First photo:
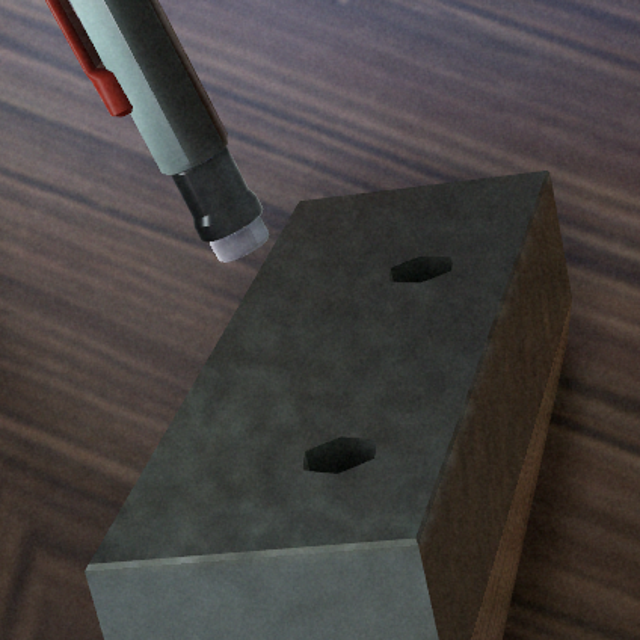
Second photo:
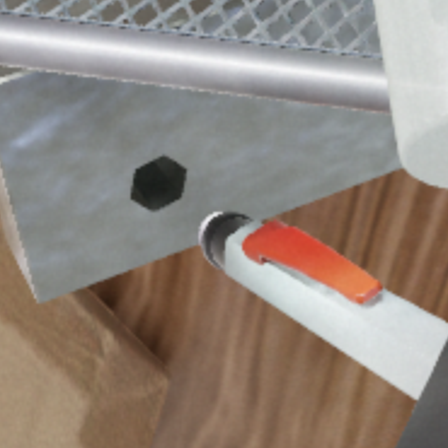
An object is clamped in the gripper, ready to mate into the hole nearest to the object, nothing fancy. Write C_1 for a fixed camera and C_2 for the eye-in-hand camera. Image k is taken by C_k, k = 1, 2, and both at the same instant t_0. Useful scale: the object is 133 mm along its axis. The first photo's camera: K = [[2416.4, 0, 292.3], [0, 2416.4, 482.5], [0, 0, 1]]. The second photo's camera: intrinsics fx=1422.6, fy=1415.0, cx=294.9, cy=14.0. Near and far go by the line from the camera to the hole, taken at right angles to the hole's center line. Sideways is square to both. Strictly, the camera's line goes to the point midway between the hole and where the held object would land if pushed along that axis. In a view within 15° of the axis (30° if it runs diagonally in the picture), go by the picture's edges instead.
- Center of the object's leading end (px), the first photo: (245, 250)
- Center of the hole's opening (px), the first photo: (339, 454)
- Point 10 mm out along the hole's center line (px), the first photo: (321, 377)
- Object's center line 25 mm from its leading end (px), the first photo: (140, 50)
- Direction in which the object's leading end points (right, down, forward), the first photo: [0.45, 0.84, 0.29]
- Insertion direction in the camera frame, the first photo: [0.21, 0.88, 0.43]
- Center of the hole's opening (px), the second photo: (158, 183)
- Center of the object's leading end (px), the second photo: (219, 234)
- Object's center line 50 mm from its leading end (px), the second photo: (392, 338)
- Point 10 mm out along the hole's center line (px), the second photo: (181, 214)
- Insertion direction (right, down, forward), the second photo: [-0.41, -0.35, 0.84]
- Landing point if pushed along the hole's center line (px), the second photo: (155, 151)
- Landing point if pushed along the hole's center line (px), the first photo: (294, 456)
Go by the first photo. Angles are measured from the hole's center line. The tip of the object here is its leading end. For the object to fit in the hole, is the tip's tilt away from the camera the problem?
No
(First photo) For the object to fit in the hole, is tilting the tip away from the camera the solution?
Yes
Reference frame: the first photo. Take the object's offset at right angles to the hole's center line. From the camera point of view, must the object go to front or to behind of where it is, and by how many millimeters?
To front, 2.3 mm
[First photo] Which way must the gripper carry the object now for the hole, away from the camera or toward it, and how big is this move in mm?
Toward the camera, 2.3 mm.
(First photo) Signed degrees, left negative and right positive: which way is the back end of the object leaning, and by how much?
-14°
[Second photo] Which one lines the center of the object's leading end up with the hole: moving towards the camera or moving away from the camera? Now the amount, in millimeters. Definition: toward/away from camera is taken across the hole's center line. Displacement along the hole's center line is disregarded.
Away, 5.0 mm
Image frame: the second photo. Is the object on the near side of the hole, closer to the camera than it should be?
Yes
